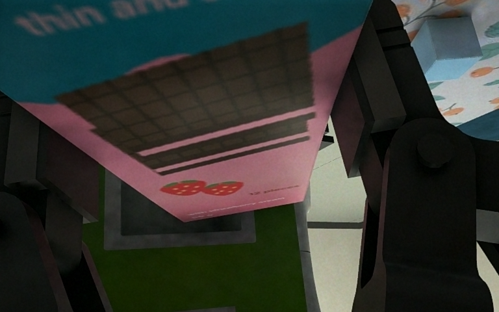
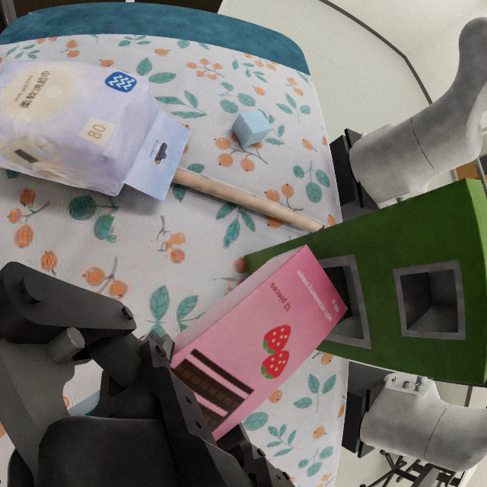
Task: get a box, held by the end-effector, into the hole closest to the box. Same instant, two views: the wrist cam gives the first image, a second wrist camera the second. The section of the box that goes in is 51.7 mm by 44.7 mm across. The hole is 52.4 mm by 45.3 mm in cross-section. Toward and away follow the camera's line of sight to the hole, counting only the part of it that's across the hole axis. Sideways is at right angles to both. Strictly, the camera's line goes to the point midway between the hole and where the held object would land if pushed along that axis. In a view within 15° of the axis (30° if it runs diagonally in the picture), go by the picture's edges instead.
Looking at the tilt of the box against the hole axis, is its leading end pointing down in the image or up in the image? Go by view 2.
Up
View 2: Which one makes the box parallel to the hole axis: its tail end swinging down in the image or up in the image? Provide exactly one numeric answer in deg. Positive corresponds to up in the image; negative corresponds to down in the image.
+22
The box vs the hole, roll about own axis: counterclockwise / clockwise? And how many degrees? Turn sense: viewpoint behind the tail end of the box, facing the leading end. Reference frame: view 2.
Counterclockwise, 4 degrees
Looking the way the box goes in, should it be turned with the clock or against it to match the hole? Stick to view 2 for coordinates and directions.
With it
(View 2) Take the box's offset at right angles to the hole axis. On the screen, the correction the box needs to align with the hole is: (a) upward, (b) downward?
(b) downward
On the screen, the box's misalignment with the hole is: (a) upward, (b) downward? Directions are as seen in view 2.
(a) upward
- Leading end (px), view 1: (236, 161)
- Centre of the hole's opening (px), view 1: (182, 182)
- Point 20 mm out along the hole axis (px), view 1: (191, 168)
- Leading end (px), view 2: (308, 281)
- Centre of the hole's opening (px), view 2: (334, 302)
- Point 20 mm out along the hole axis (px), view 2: (314, 312)
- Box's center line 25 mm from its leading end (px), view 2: (284, 304)
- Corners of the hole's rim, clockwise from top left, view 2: (308, 270), (350, 264), (364, 339), (321, 332)
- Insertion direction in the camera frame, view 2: [0.90, -0.19, 0.40]
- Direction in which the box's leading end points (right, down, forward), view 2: [0.73, -0.52, 0.44]
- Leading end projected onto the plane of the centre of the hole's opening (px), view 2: (324, 275)
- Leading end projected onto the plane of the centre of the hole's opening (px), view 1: (226, 172)
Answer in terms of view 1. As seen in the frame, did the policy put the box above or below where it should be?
Above
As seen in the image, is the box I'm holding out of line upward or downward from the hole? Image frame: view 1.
upward
